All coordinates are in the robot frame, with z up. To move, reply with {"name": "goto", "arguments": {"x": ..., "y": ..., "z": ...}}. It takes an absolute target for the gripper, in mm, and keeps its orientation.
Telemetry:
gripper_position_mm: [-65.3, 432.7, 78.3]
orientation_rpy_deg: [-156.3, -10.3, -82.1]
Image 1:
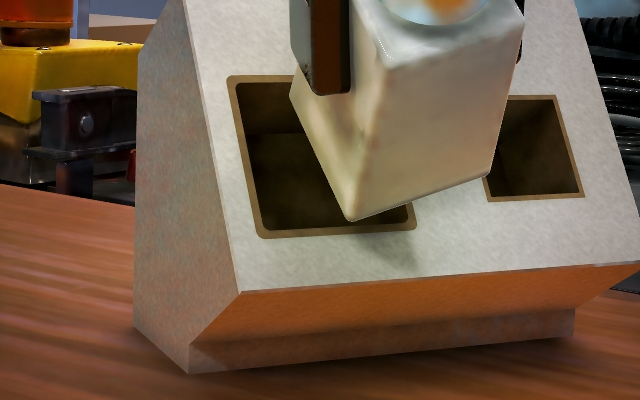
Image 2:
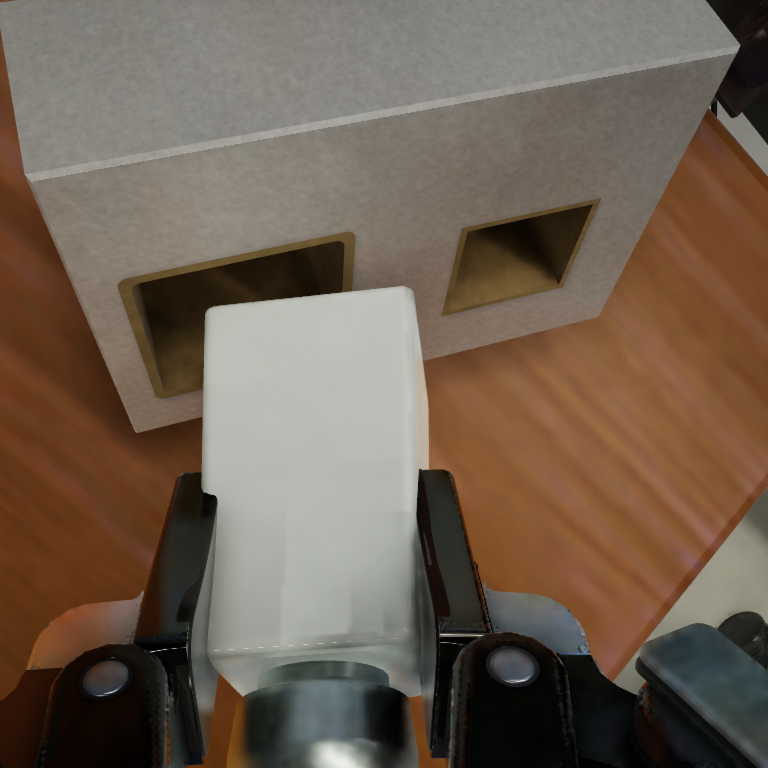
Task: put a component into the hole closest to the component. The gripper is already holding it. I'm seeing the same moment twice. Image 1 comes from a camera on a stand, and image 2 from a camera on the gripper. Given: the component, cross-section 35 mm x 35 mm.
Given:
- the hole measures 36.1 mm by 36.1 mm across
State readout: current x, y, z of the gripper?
[-65.3, 432.7, 78.3]
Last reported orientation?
[-156.3, -10.3, -82.1]
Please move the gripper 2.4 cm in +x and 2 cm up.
{"name": "goto", "arguments": {"x": -41.3, "y": 432.7, "z": 98.3}}
